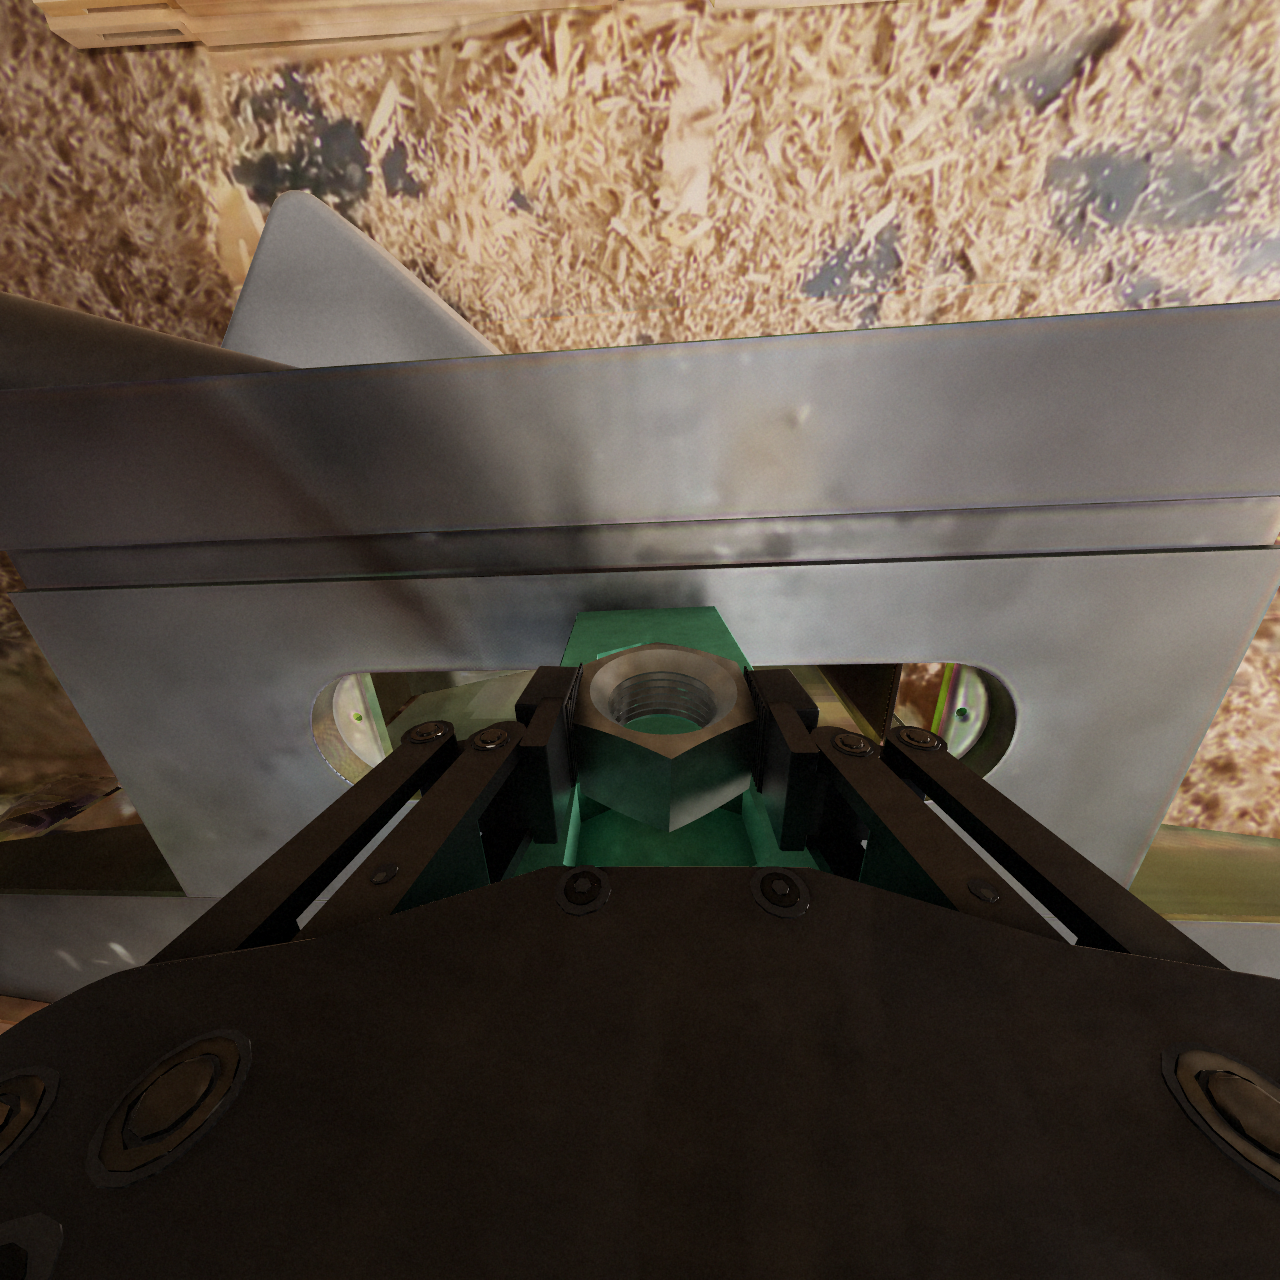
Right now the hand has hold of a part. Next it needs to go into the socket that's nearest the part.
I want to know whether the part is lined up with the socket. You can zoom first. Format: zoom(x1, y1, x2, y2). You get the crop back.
zoom(430, 630, 830, 1030)
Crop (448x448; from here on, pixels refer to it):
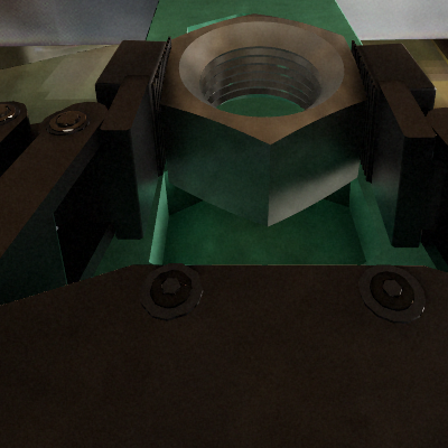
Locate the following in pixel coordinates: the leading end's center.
[259, 144]
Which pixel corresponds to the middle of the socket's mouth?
[261, 207]
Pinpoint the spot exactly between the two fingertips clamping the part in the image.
[261, 77]
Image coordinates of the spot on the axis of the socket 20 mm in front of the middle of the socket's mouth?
[259, 113]
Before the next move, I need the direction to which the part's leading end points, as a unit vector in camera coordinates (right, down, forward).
[0.01, 0.88, 0.48]
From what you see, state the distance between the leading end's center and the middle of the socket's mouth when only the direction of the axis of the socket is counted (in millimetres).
7.2 mm
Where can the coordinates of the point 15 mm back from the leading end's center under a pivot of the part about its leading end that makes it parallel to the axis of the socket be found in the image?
[257, 75]
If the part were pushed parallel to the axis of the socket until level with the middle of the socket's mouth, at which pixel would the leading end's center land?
[260, 174]
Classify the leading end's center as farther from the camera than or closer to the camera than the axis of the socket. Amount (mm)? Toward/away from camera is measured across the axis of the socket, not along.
farther, 8.8 mm
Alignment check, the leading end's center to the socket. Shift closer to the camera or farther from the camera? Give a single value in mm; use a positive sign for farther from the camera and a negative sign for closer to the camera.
-8.8
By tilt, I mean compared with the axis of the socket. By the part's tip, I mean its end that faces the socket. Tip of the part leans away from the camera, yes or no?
Yes
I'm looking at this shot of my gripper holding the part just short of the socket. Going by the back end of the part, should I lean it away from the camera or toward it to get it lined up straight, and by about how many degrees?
Away from the camera, 6.9°
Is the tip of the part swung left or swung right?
It's swung left.
